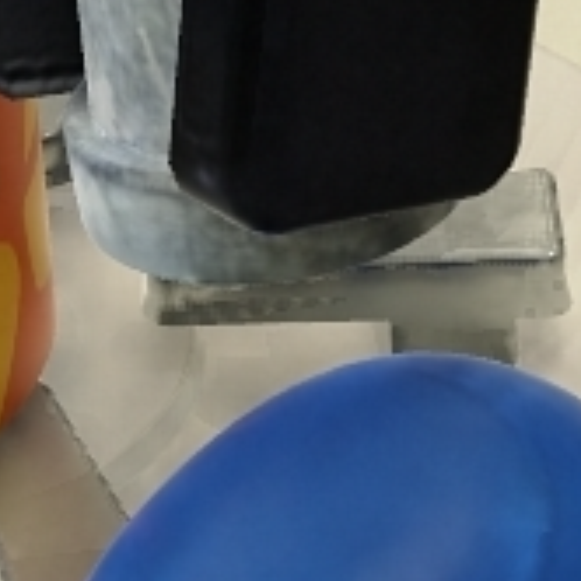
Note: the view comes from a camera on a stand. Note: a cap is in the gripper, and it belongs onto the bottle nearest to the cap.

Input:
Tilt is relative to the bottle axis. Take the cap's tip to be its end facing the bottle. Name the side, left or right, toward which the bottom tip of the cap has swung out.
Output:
right
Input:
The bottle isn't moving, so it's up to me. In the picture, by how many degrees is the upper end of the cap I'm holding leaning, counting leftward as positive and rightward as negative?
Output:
4°
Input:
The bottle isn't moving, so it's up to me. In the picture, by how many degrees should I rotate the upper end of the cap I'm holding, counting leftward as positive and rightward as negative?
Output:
-4°
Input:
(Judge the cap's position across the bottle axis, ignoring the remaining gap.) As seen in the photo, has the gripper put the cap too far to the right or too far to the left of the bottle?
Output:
It has put it too far to the left.
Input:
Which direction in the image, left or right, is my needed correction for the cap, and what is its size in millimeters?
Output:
Right, 6 mm
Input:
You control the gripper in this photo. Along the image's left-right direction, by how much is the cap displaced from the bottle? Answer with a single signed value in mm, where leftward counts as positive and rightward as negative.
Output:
+6 mm
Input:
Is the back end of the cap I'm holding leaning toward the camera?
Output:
No.
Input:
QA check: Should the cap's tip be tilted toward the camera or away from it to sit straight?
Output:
The tip should be tilted 11° away from the camera.
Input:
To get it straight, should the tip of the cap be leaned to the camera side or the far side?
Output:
Lean it 11° to the far side.
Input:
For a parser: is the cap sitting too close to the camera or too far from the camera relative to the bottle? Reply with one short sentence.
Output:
It is too far from the camera.
